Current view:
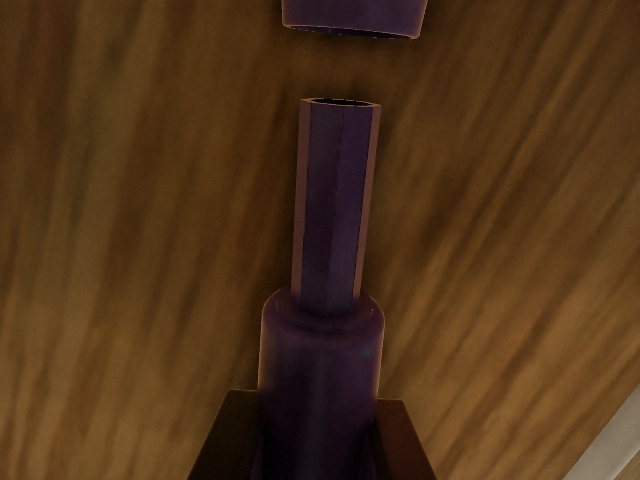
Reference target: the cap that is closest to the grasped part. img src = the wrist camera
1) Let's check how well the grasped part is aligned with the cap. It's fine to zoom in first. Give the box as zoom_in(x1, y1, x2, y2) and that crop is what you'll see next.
zoom_in(170, 0, 550, 380)
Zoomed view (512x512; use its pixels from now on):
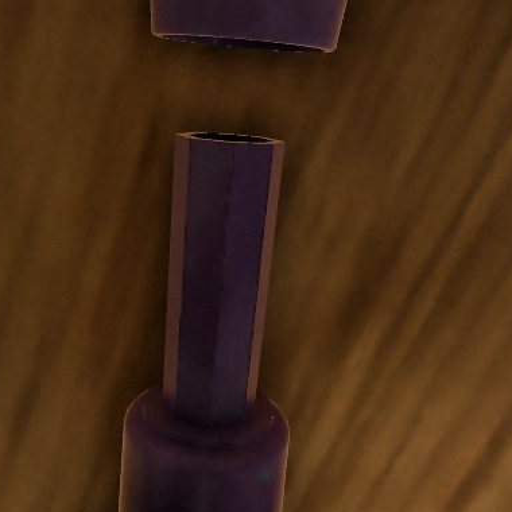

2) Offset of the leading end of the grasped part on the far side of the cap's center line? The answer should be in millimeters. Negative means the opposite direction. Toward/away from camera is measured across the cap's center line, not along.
-2

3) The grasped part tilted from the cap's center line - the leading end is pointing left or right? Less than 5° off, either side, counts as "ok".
ok

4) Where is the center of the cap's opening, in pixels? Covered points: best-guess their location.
(242, 43)

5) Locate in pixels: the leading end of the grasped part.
(230, 137)

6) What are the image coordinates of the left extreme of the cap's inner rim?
(160, 36)

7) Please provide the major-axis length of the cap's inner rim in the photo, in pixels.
166 px

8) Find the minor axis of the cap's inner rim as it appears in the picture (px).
9 px

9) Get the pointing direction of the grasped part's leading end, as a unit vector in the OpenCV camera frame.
[0.07, -0.93, -0.37]

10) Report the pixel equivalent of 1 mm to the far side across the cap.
0.6

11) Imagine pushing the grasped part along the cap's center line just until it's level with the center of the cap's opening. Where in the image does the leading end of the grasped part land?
(239, 42)
